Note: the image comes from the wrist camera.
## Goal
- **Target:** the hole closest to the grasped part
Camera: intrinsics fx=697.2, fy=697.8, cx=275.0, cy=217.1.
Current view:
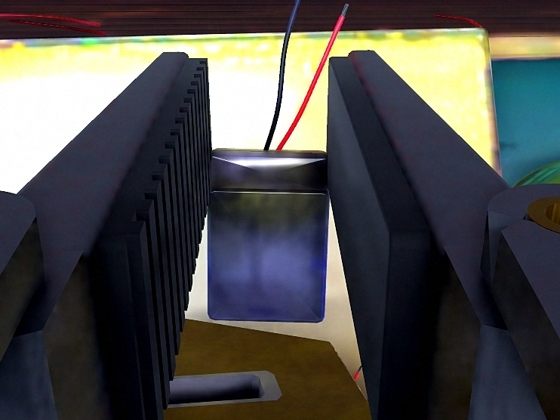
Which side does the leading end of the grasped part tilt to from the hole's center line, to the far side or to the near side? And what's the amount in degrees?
1 degree to the far side

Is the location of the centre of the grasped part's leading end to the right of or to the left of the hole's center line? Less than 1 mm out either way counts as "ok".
Right

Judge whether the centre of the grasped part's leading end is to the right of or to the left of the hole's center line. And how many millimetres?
12.2 mm right

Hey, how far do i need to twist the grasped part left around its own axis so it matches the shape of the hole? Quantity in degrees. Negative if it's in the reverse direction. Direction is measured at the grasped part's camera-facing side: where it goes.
-11

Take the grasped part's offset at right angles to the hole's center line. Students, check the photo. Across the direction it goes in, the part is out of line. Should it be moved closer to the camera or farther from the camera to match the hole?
Closer
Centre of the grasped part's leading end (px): (266, 317)
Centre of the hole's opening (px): (193, 389)
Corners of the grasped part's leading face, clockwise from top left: (210, 309), (322, 312), (324, 325), (206, 322)
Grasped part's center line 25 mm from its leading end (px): (269, 175)
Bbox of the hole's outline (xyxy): [122, 373, 266, 407]
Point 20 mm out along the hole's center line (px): (192, 276)
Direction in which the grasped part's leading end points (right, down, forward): [-0.02, 0.97, 0.26]
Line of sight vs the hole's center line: 62 degrees
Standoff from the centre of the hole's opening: 10.9 mm
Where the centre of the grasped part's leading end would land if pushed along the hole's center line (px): (265, 374)
